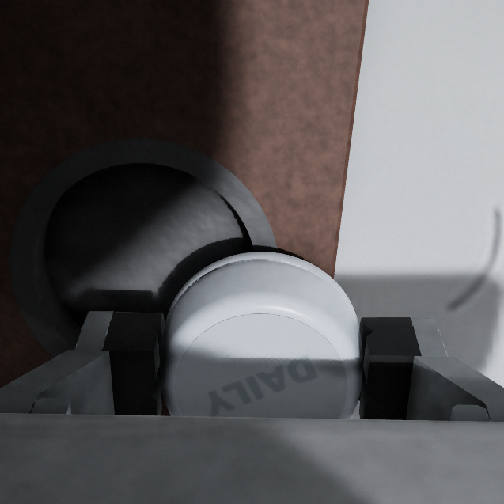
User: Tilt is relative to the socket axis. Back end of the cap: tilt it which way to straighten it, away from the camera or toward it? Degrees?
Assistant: Toward the camera, 8°

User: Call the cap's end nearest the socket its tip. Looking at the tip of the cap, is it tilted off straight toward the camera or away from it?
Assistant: Toward

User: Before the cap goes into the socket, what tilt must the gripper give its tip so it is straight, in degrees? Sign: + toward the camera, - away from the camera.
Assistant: -8°

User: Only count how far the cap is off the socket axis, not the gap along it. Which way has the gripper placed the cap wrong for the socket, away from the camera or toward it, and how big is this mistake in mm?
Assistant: Away from the camera, 9.0 mm.

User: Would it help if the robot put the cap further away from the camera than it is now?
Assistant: No

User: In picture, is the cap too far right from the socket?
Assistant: Yes

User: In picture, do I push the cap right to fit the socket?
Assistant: No

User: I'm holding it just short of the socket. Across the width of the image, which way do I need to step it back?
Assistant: To the left.
